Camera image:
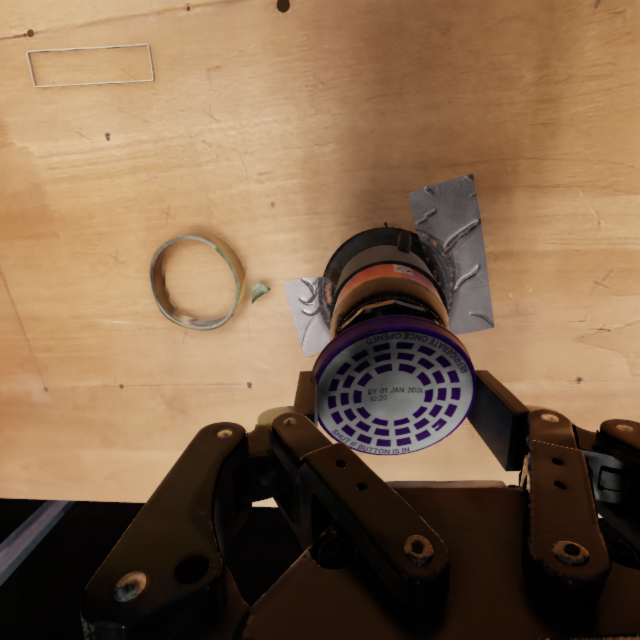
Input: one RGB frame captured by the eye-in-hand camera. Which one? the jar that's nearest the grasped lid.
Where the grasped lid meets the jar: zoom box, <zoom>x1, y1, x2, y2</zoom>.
<zoom>250, 200, 580, 530</zoom>
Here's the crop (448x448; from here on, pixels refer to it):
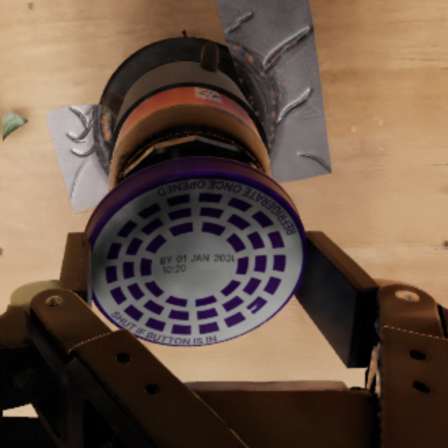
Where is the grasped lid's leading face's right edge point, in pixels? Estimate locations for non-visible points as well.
(301,236)
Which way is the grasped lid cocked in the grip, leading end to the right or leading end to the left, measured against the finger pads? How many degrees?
0.4° right
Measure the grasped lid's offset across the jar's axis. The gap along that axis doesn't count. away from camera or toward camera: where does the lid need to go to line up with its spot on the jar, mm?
away from camera, 7.1 mm
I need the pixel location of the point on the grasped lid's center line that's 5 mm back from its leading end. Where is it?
(193,262)
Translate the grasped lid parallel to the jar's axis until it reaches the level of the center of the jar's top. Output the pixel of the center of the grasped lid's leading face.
(186,199)
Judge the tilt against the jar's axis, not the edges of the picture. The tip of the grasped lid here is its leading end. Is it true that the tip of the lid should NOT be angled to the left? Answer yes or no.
yes
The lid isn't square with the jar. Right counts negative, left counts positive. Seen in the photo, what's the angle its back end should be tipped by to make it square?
5.7°
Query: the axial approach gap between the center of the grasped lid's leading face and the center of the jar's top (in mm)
40.7
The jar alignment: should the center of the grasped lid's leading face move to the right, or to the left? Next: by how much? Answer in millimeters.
1.6 mm right
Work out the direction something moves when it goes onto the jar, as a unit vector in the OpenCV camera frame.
[0.13, -0.33, 0.94]
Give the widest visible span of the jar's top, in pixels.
161
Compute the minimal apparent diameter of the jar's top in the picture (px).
142
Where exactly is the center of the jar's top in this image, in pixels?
(191,216)
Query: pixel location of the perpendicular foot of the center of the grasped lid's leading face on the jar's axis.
(197,271)
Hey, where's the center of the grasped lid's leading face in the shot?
(190,251)
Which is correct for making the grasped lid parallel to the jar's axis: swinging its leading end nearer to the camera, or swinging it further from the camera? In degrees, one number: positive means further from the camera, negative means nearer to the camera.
10.8
